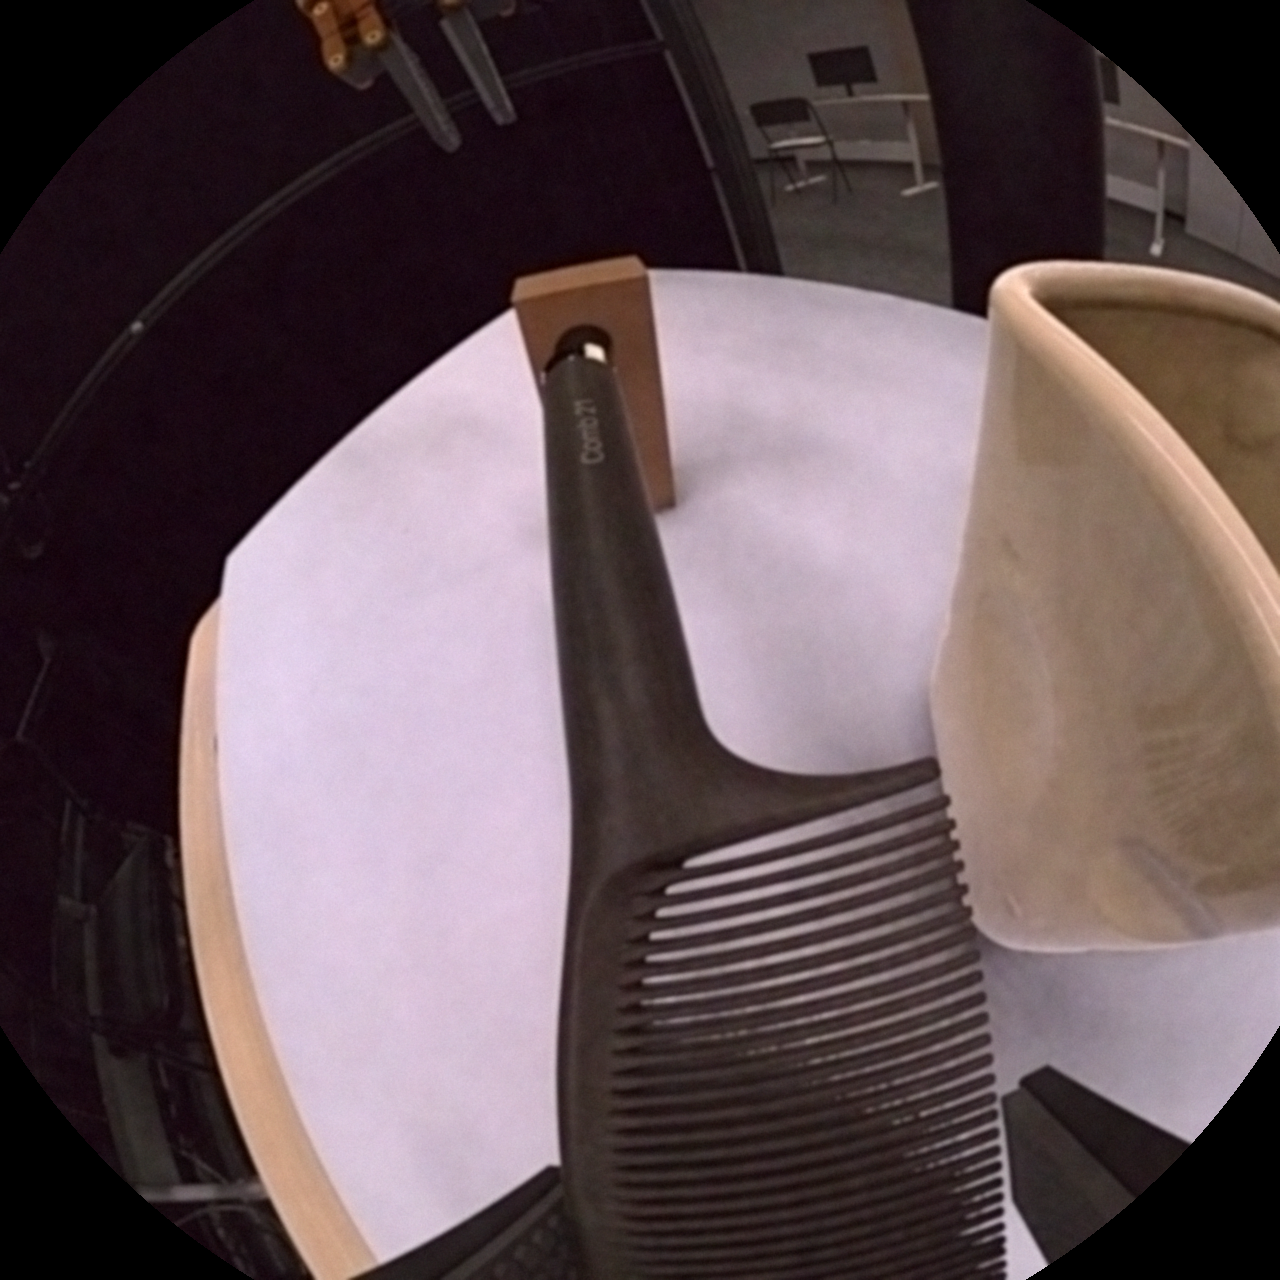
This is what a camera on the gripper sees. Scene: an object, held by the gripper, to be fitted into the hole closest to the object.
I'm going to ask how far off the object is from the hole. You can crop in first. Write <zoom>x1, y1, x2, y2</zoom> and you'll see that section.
<zoom>390, 240, 720, 570</zoom>
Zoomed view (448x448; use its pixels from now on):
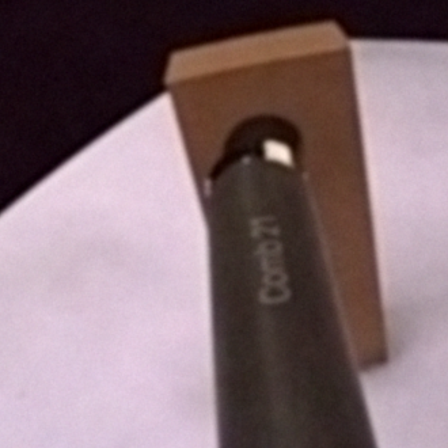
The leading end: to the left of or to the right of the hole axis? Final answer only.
left
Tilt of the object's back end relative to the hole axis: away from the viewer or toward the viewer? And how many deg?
5° away
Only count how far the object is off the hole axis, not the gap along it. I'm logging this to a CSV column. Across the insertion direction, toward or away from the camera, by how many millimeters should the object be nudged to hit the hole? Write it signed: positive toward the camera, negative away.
-7.2
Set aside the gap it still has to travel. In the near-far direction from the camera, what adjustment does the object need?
Move it farther from the camera.
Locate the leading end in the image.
[255, 180]
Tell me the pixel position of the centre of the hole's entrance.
[263, 151]
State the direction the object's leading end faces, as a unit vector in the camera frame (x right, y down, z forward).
[-0.16, -0.84, 0.52]
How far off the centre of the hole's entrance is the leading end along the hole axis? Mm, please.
33.6 mm
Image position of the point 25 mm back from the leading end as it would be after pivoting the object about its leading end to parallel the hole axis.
[263, 240]
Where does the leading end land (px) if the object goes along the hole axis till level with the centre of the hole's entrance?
[248, 126]
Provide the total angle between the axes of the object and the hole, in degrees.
5
